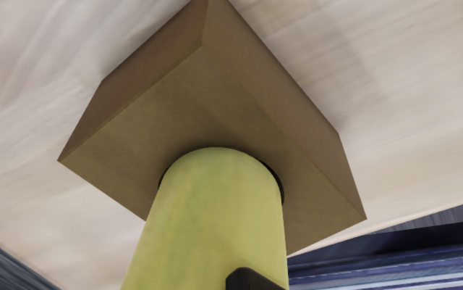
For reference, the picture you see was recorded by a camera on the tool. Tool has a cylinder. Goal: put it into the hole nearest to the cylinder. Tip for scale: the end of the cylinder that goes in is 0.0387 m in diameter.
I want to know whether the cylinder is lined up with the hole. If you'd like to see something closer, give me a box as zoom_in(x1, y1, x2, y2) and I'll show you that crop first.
zoom_in(50, 20, 320, 290)
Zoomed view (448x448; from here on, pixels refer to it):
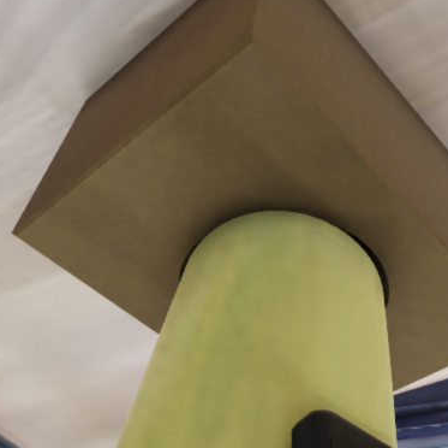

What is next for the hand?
Tilt the cylinder's rear end 2° to the right and 10° away from the viewer, pivoting on its leading end. Shift the cylinder 4 mm away from the viewer. Then guide it straight in.

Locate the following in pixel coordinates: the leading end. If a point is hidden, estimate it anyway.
(283, 297)

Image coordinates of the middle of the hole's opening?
(284, 294)

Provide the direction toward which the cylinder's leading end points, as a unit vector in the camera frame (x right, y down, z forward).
[0.05, -0.48, 0.88]

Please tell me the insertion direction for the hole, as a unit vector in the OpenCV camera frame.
[0.01, -0.62, 0.78]

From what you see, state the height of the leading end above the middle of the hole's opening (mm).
4

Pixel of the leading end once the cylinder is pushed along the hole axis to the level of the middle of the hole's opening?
(284, 281)

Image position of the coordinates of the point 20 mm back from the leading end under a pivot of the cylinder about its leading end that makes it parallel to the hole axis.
(278, 385)
